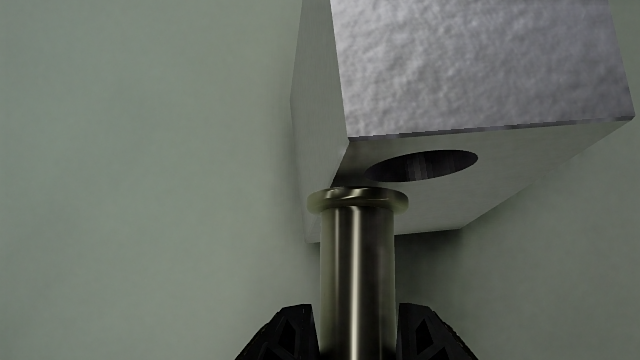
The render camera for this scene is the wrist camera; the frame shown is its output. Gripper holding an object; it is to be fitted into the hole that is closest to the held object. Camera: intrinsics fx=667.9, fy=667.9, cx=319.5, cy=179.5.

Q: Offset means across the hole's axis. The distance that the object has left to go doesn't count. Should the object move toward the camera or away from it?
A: toward
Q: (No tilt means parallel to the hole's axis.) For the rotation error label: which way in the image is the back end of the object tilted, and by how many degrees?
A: Left, 7°
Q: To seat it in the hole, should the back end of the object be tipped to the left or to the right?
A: right
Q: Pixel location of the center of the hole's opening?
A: [420, 167]
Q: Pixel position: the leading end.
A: [357, 197]
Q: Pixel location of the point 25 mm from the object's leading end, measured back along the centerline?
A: [357, 336]
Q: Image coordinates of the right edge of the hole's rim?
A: [478, 159]
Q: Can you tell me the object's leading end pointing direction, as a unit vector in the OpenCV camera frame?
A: [0.01, -0.97, 0.25]
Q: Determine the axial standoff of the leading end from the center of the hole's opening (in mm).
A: 2 mm
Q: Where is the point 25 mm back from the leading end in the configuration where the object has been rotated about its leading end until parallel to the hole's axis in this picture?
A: [374, 335]
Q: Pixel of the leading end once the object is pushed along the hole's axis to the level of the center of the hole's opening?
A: [355, 185]
